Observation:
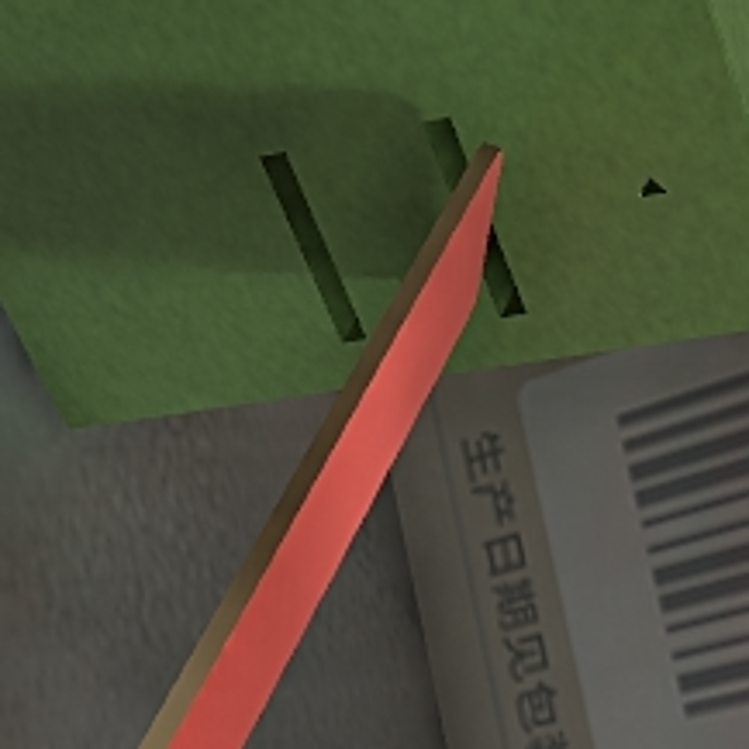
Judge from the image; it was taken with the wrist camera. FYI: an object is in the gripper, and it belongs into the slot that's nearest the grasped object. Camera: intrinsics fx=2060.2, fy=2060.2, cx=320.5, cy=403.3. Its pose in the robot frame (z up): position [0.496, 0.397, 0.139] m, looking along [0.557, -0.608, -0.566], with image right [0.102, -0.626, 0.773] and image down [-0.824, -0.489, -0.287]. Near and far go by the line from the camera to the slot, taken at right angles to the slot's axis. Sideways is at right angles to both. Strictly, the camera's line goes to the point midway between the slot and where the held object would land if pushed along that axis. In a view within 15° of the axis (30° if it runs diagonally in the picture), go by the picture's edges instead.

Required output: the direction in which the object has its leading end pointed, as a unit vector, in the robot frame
[0.95, -0.29, 0.14]

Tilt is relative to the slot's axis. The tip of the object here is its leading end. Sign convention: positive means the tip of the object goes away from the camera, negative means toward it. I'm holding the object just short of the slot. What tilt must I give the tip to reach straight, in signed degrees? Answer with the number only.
10

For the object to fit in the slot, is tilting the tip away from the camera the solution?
Yes

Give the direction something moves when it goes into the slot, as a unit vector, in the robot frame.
[0.92, -0.38, 0.00]

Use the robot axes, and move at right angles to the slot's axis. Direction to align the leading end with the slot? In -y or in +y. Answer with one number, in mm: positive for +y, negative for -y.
-1.2

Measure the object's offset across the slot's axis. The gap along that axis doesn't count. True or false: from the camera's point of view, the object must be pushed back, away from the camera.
True

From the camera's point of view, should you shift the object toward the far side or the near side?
The far side

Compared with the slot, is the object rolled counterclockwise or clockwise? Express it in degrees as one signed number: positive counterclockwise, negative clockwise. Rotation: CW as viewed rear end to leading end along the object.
-31

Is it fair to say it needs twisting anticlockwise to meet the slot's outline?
Yes
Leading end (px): (481, 222)
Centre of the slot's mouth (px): (475, 220)
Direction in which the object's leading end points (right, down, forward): [0.39, -0.68, 0.63]
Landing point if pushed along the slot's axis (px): (494, 197)
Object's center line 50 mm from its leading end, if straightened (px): (270, 610)
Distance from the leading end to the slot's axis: 3.0 mm
